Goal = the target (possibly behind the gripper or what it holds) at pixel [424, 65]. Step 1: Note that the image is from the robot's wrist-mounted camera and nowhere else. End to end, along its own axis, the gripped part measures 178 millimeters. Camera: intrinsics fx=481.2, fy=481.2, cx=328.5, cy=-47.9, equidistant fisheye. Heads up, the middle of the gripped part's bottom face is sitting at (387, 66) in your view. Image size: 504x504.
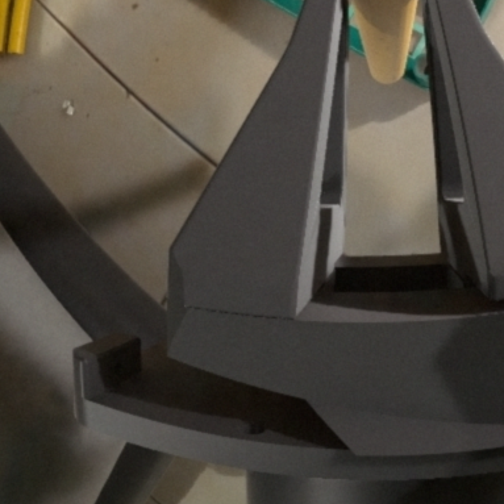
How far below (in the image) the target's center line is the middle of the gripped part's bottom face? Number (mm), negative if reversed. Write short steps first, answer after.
Leading end at (387, 66), target at (424, 65)
Gap along the axis ≈ 26.8 mm
Pushed straight on, it lands at (399, 71)
Its miss has a component of 4.2 px toward the bottom of the picture
Scale that way ≈ 1.63 px/mm
Offset = 4.2 / 1.63 = 2.6 mm
=> 2.6
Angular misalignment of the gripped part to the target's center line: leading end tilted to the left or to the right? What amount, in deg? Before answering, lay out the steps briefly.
Leading end at (387, 66)
50 mm back along its center line: (386, 49)
If it were straight, that would be at (357, 53)
The difference has a component of 28.0 px to the right
At about 2.09 px/mm, that's 28.0 / 2.09 = 13.4 mm
Its back end leans asin(13.4 / 50) = 16° that way, so its leading end points to the left
=> 16° left
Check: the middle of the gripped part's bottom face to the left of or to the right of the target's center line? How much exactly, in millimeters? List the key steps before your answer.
Leading end at (387, 66), target at (424, 65)
Gap along the axis ≈ 26.8 mm
Pushed straight on, it lands at (399, 71)
Its miss has a component of 25.9 px to the left
Scale that way ≈ 1.61 px/mm
Offset = 25.9 / 1.61 = 16.1 mm
=> 16.1 mm left
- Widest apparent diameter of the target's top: 26 px
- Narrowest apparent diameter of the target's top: 25 px
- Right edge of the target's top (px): (437, 64)
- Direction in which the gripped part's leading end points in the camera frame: [0.12, 0.38, 0.92]
